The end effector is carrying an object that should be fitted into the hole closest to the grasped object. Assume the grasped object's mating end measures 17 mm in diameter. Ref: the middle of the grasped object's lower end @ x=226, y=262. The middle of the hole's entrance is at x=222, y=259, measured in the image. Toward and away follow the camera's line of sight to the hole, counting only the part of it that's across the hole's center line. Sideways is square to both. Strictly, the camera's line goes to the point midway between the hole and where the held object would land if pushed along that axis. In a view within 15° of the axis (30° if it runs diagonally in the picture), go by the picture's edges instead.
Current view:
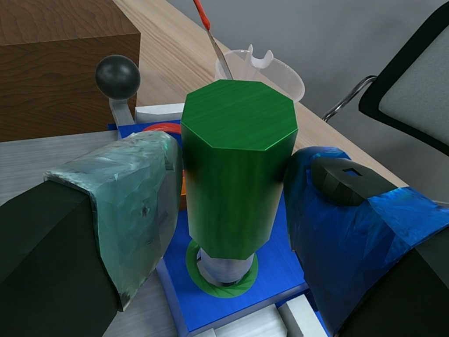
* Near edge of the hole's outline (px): x=209, y=282
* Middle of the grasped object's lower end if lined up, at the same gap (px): x=227, y=252
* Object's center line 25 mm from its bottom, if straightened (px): x=248, y=225
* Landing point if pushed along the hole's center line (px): x=221, y=269
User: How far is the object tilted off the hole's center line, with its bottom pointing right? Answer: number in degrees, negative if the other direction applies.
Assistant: 12
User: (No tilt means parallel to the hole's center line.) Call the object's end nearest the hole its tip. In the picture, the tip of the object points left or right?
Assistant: right
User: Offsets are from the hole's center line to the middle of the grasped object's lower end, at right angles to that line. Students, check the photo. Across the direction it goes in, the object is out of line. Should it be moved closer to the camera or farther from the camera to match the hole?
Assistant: Farther
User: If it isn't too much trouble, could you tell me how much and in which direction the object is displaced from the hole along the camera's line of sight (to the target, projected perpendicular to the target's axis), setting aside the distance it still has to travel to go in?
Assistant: 3 mm toward the camera
